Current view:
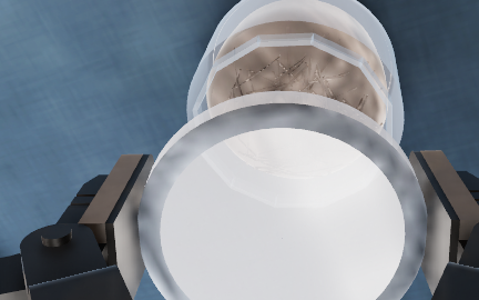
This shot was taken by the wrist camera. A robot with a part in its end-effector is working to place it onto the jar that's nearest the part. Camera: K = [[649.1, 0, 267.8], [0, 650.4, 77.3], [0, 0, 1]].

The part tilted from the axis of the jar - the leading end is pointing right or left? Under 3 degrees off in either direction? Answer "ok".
left
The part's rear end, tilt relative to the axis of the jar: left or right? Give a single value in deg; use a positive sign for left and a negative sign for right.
-4
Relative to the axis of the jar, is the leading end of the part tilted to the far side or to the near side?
far side
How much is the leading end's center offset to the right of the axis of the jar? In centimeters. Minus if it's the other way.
+0.05
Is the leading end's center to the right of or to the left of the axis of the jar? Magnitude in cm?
0.05 cm right
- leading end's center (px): (282, 219)
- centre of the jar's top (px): (292, 130)
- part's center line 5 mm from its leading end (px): (282, 232)
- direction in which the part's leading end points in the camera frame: [0.02, -0.36, 0.93]
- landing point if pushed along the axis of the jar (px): (294, 128)
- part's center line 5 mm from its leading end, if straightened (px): (279, 235)
